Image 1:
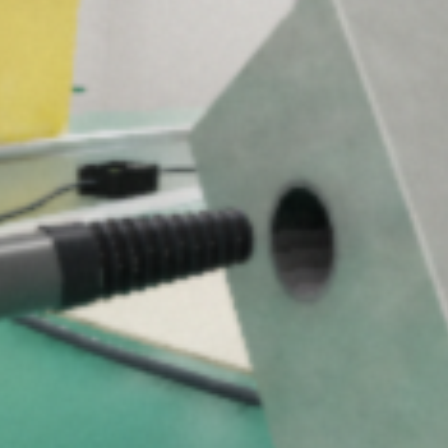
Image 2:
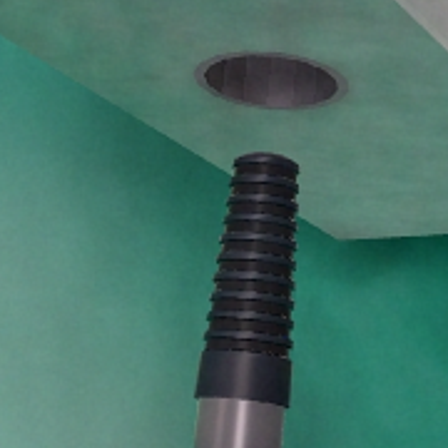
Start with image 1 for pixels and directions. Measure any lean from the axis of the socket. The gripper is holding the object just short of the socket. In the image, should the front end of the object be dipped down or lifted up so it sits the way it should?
down
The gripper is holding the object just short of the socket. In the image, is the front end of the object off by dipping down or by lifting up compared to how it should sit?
up
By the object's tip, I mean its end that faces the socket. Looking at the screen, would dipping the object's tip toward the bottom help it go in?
Yes
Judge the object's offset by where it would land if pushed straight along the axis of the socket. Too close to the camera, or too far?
Too close.
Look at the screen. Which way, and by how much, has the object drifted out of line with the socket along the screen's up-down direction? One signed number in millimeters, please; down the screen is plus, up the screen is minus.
-2 mm
